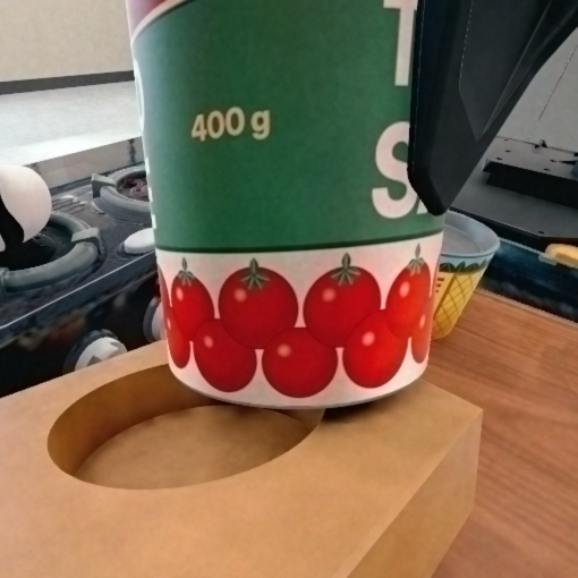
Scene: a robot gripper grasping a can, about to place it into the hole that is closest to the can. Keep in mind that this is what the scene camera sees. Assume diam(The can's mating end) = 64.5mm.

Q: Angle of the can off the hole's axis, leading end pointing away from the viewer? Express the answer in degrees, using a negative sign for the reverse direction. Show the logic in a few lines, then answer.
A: Leading end at [291, 352]
50 mm back along its center line: [290, 140]
If it were straight, that would be at [275, 143]
The difference has a component of 1.1 px toward the viewer
At about 0.96 px/mm, that's 1.1 / 0.96 = 1.1 mm
Its rear end leans asin(1.1 / 50) = 1° that way, so its leading end points away from the viewer
Answer: +1

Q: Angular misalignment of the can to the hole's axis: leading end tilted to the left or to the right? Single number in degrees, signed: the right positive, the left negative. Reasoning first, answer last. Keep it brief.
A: Leading end at [291, 352]
50 mm back along its center line: [290, 140]
If it were straight, that would be at [275, 143]
The difference has a component of 14.1 px to the right
At about 4.54 px/mm, that's 14.1 / 4.54 = 3.1 mm
Its rear end leans asin(3.1 / 50) = 4° that way, so its leading end points to the left
Answer: -4

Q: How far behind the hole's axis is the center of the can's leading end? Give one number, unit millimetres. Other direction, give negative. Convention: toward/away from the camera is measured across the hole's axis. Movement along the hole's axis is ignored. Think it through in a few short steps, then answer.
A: Leading end at [291, 352], hole at [187, 403]
Gap along the axis ≈ 6.5 mm
Pushed straight in, it lands at [292, 375]
Its miss has a component of 15.8 px away from the viewer
Scale that way ≈ 1.55 px/mm
Offset = 15.8 / 1.55 = 10.2 mm
Answer: +10.2
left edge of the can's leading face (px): [170, 360]
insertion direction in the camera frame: [0.13, 0.93, 0.34]
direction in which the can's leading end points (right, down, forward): [0.07, 0.93, 0.36]
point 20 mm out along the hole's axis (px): [174, 327]
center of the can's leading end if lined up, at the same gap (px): [183, 380]
